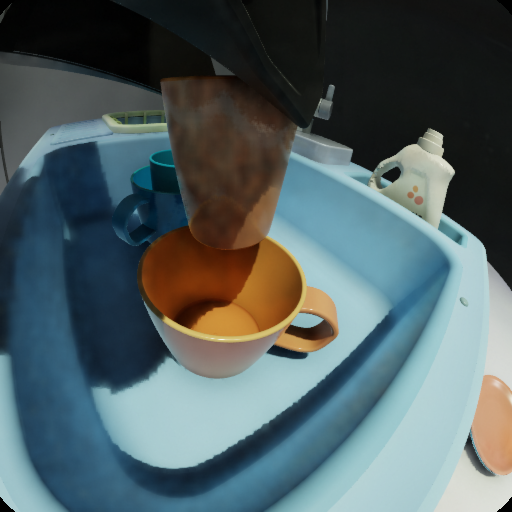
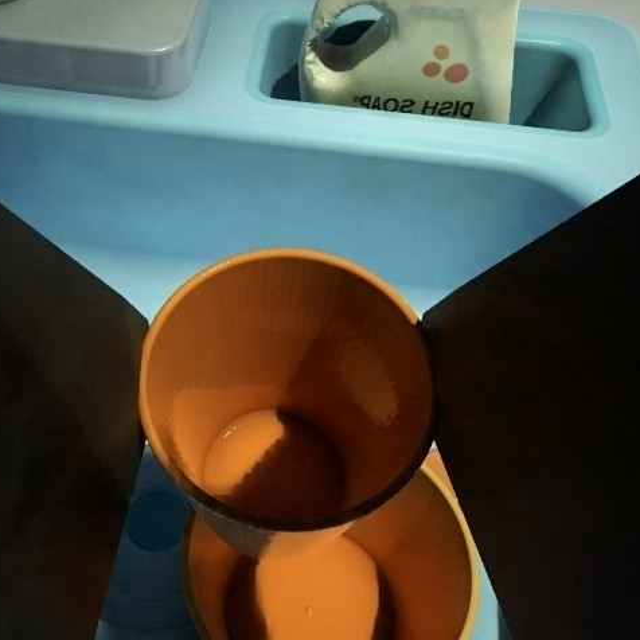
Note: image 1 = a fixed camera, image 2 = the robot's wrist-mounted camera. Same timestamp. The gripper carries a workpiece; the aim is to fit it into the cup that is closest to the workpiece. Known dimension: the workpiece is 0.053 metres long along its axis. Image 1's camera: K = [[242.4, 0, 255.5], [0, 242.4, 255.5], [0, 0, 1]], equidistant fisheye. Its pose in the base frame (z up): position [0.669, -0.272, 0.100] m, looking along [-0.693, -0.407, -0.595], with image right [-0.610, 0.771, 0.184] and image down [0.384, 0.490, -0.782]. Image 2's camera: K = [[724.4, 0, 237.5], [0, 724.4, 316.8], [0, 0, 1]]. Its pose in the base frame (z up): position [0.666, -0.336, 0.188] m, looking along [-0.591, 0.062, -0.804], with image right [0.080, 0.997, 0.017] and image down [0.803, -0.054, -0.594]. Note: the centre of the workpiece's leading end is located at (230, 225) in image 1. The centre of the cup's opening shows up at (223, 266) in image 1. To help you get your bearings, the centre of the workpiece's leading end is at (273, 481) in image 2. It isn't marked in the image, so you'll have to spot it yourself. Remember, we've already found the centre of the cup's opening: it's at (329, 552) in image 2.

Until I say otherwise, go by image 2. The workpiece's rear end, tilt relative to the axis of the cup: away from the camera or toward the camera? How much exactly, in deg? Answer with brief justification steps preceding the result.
Bottom at (273, 481)
50 mm back along its center line: (287, 382)
If it were straight, that would be at (293, 337)
The difference has a component of 43.2 px toward the camera
At about 6.01 px/mm, that's 43.2 / 6.01 = 7.2 mm
Its rear end leans asin(7.2 / 50) = 8° that way, so its bottom points away from the camera
So: Toward, 8 degrees
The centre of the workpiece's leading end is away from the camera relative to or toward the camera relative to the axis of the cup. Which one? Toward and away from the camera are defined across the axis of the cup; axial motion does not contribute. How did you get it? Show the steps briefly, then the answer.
Image 2: bottom at (273, 481), cup at (329, 552)
Image 1: bottom at (230, 225), cup at (223, 266)
Let g be the gap along the axis, d the offset away from image 2's camera, and s the offset to the right in image 2
s ≈ -13.7 mm
In image 2 it looks 8.3 mm out along the axis: 0.34 g + 0.93 d + 0.13 s = 8.3
In image 1 it looks 15.7 mm out along the axis: 0.76 g + 0.33 d - 0.56 s = 15.7
Solving: g = 7.0 mm, d = 8.3 mm
So: Away
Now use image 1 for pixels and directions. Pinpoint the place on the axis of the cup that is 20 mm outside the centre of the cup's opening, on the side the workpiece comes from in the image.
(231, 214)
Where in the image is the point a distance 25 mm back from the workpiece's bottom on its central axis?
(230, 161)
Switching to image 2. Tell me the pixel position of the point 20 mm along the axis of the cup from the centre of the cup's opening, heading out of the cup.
(342, 514)
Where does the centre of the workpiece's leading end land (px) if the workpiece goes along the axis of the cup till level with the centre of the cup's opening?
(271, 495)
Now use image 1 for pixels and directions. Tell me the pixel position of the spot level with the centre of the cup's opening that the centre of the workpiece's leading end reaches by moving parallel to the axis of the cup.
(227, 240)
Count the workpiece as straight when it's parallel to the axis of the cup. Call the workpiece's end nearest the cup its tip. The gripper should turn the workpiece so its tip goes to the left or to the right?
So the tip goes to the left.
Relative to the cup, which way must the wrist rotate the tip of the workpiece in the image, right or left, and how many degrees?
Left, 7 degrees
